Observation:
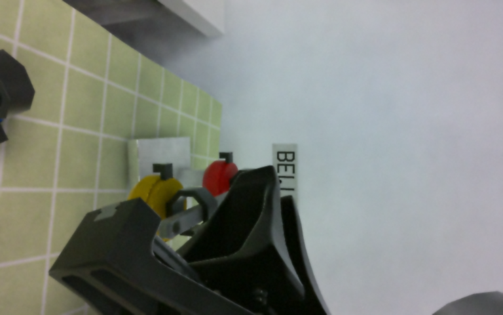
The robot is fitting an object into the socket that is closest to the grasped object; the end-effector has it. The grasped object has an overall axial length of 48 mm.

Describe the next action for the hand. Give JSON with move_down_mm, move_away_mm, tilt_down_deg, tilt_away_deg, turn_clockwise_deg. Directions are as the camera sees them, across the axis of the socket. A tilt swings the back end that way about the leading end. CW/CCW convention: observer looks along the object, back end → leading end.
{"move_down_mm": -1.6, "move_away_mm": -3.2, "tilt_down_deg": 28, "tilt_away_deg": 0, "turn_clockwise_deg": 0}
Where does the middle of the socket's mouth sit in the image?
(176,227)
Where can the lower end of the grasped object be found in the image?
(194,232)
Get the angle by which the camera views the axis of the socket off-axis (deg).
58°
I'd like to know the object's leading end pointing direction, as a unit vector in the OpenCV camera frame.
[-0.88, 0.44, 0.20]
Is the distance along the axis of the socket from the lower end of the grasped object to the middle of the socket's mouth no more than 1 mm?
No
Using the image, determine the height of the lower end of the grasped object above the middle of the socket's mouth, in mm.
10.0 mm
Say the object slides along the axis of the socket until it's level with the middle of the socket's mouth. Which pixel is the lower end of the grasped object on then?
(179,230)
